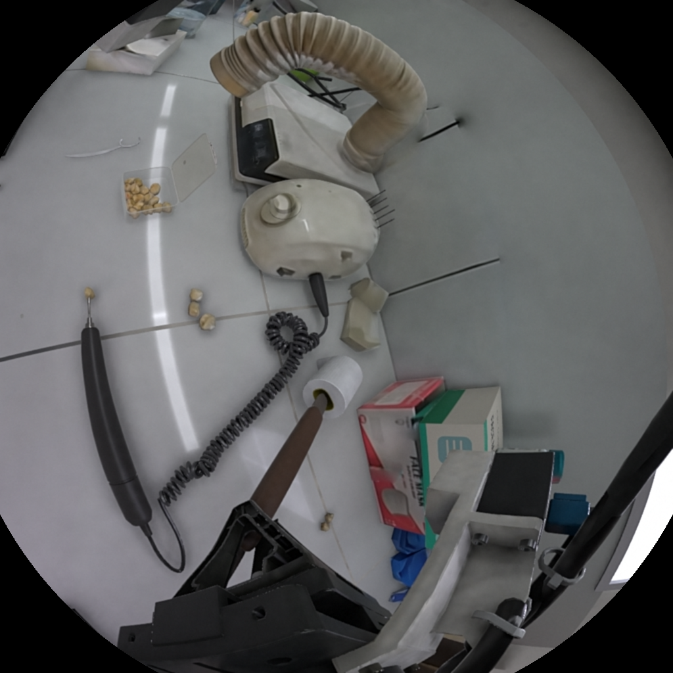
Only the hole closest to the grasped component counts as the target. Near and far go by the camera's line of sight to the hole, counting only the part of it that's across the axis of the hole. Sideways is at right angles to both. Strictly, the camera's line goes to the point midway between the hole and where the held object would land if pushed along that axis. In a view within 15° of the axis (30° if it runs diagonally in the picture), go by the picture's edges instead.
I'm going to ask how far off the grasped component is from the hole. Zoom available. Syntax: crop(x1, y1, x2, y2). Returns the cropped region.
crop(280, 350, 380, 450)
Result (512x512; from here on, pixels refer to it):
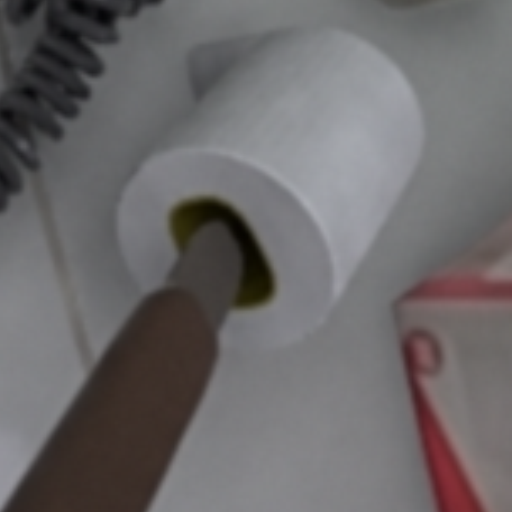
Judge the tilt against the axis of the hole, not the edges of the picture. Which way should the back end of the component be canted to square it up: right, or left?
It should be canted left.
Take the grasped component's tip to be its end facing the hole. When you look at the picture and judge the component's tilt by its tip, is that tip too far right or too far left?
The tip is too far left.
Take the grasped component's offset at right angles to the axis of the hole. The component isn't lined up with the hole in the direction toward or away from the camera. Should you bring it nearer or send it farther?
Farther
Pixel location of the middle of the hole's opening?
(222, 254)
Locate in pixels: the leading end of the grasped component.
(230, 238)
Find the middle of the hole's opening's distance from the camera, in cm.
24.5 cm
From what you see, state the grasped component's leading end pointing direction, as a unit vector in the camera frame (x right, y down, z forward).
[0.27, -0.37, 0.89]
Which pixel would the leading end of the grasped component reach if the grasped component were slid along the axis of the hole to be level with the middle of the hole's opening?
(235, 231)
